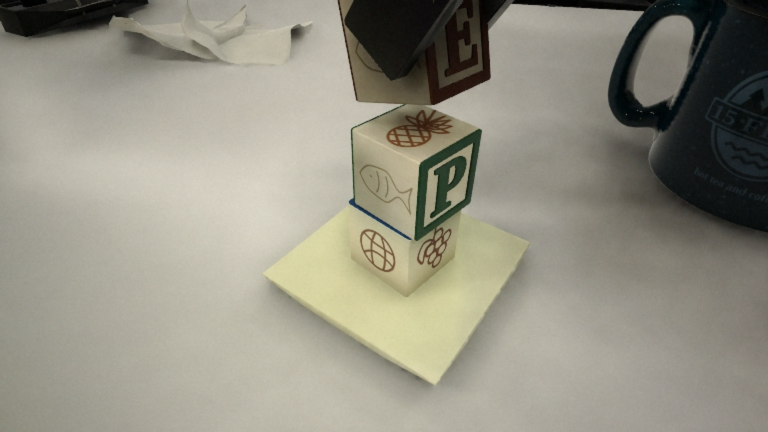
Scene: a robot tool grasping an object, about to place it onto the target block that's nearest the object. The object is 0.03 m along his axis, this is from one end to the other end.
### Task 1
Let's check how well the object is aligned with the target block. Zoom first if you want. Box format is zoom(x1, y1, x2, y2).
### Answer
zoom(230, 10, 500, 280)
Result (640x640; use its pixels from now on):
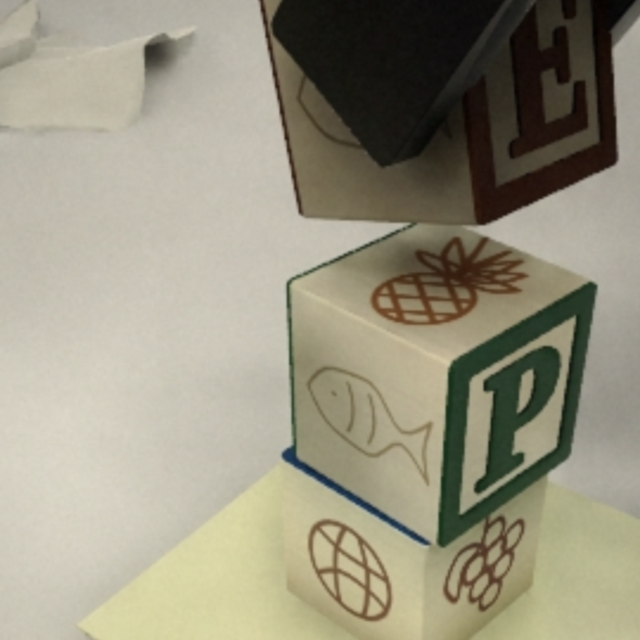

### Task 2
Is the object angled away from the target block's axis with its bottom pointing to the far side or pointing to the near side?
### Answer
near side

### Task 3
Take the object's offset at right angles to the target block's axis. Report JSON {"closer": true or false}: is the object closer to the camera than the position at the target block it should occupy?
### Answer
{"closer": false}

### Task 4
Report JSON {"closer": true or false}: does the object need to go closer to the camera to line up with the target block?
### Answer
{"closer": true}

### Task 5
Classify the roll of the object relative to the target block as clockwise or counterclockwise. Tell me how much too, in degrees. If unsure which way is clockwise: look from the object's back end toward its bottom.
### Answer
counterclockwise, 3°

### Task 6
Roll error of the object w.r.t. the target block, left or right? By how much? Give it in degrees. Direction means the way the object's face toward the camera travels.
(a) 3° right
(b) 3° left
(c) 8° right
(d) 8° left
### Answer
a

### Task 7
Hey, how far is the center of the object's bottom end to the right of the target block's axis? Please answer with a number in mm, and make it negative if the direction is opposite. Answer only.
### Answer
1.4

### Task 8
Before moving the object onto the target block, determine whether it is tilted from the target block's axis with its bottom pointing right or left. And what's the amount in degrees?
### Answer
right, 11°

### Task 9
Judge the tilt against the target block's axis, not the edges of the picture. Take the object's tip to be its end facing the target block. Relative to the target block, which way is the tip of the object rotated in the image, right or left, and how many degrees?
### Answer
Right, 11 degrees
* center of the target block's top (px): [442, 280]
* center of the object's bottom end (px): [458, 192]
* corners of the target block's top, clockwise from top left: [283, 279], [433, 212], [600, 280], [453, 366]
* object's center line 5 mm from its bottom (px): [453, 152]
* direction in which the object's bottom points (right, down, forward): [0.16, 0.88, 0.44]

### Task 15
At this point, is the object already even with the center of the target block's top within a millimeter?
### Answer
no
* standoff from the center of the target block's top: 10.9 mm
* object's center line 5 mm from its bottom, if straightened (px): [460, 154]
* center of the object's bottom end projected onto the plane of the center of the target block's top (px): [453, 268]
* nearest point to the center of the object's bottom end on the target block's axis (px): [446, 202]
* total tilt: 16°
